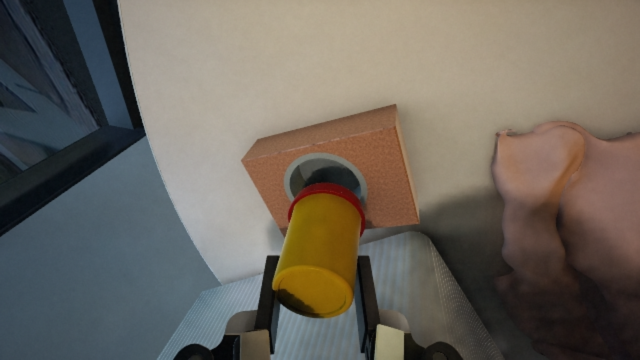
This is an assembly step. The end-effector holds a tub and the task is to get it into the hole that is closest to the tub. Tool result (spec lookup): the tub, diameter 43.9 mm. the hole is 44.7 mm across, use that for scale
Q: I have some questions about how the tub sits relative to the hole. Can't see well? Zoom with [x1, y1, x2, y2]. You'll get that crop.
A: [190, 120, 410, 340]
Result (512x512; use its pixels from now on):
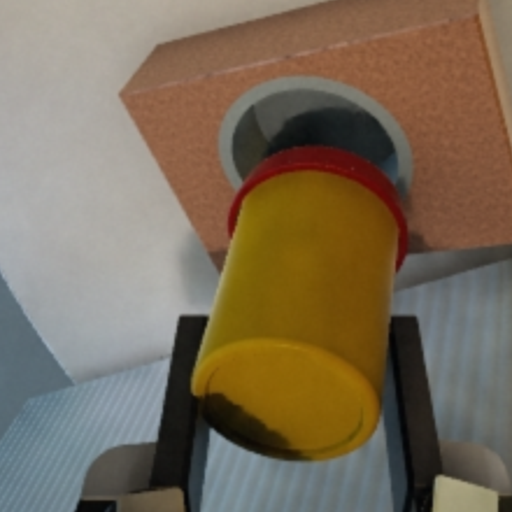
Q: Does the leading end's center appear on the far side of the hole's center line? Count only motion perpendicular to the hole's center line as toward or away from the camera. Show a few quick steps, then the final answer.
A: Leading end at x=321, y=212, hole at x=313, y=161
Gap along the axis ≈ 13.2 mm
Pushed straight in, it lands at x=330, y=180
Its miss has a component of 12.8 px away from the camera
Scale that way ≈ 2.9 px/mm
Offset = 12.8 / 2.9 = 4.4 mm
Final answer: yes
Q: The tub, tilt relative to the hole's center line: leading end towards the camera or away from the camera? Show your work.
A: Leading end at x=321, y=212
50 mm back along its center line: x=289, y=377
If it were straight, that would be at x=273, y=380
The difference has a component of 7.4 px towards the camera
At about 3.0 px/mm, that's 7.4 / 3.0 = 2.5 mm
Its back end leans asin(2.5 / 50) = 3° that way, so its leading end points away from the camera
Final answer: away
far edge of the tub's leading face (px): x=303, y=269
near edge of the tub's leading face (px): x=341, y=147
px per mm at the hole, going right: 3.8
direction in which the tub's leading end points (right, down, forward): [0.15, -0.55, 0.82]
